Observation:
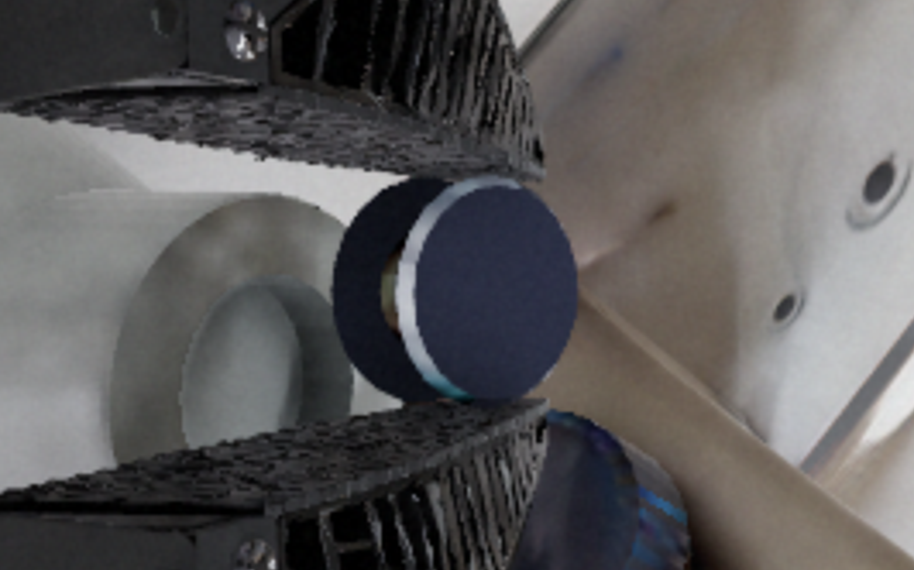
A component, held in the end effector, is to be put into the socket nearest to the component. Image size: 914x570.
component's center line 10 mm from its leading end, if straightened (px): [492, 292]
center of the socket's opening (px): [272, 389]
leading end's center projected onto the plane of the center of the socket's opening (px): [289, 285]
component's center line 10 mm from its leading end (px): [480, 292]
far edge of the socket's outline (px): [354, 390]
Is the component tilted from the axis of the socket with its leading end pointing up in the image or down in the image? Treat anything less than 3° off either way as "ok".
ok
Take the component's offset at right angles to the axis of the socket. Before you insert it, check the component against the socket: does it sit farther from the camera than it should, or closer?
Farther
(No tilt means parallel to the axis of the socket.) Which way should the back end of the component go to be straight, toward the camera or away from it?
Away from the camera, by 11°.
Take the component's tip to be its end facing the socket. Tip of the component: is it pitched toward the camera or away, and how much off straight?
Away, 11°
